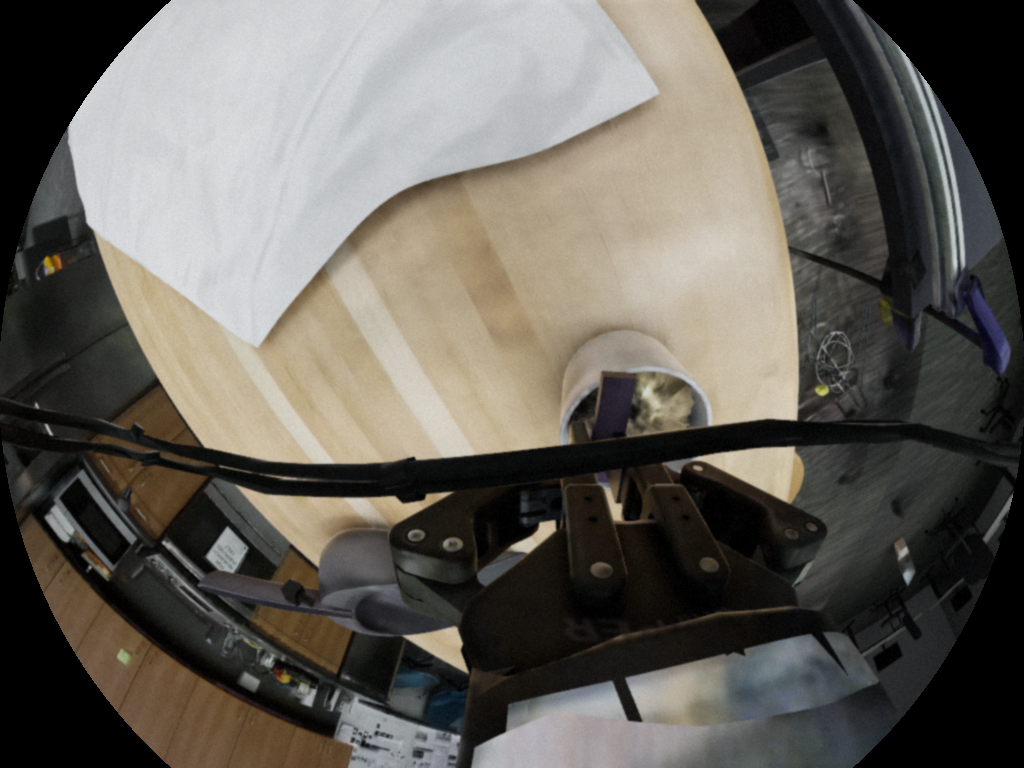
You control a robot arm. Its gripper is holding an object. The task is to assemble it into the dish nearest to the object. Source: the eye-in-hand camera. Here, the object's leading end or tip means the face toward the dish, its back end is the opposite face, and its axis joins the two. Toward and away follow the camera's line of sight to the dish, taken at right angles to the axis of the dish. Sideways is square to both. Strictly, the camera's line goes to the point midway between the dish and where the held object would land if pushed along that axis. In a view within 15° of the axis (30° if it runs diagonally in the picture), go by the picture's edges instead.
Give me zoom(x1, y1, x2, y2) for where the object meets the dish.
zoom(400, 130, 810, 540)
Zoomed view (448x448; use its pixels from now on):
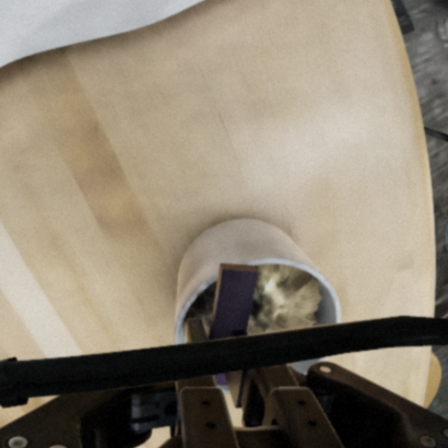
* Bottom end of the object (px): (226, 324)
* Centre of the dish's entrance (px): (260, 336)
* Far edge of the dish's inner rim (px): (273, 389)
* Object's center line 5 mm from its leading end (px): (228, 329)
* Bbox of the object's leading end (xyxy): [201, 262, 254, 376]
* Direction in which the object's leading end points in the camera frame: [0.09, -0.37, 0.93]
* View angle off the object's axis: 30°
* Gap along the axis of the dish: 12.7 mm
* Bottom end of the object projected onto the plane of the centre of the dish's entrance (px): (223, 307)
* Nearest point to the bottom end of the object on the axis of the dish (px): (266, 353)
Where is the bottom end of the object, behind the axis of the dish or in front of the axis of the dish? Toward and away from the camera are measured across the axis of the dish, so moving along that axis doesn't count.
In front
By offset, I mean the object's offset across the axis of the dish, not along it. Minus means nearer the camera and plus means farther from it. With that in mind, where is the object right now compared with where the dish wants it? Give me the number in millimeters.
-23.1 mm
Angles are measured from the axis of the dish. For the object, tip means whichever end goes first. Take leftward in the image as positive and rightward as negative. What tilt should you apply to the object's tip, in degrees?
-3°
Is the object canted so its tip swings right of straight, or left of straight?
Left
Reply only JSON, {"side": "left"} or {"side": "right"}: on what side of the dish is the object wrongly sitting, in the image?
{"side": "left"}
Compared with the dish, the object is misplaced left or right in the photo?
Left
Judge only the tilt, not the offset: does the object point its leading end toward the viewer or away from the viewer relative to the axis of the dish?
Away
